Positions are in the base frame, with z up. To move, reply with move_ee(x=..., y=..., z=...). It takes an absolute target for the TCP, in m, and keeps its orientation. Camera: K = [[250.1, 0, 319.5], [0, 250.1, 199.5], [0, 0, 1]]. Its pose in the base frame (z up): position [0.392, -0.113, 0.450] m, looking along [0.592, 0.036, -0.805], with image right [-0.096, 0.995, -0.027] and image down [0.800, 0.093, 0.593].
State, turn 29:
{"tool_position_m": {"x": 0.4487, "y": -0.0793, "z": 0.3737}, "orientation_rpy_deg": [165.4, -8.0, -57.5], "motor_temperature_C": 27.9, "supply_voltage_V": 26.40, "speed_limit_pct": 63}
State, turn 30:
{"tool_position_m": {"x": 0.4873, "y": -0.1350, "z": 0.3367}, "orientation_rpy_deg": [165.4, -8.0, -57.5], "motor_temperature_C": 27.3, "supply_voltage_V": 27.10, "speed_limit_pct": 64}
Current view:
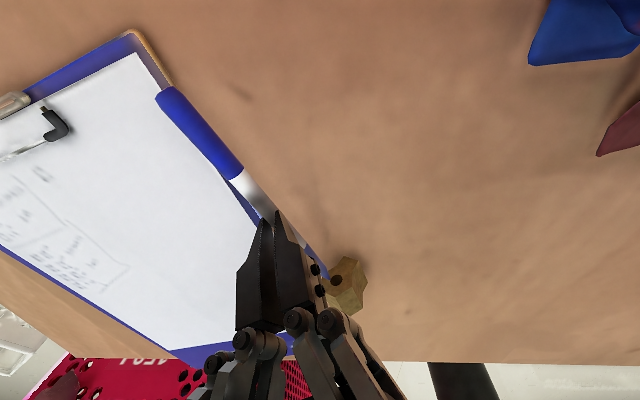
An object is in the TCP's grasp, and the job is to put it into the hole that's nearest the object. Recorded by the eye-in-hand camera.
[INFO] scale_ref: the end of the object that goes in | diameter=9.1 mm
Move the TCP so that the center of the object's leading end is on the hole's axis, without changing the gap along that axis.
move_ee(x=0.4857, y=-0.1319, z=0.3343)

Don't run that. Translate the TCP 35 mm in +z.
move_ee(x=0.4873, y=-0.1350, z=0.3717)

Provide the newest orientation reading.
[165.4, -8.0, -57.5]
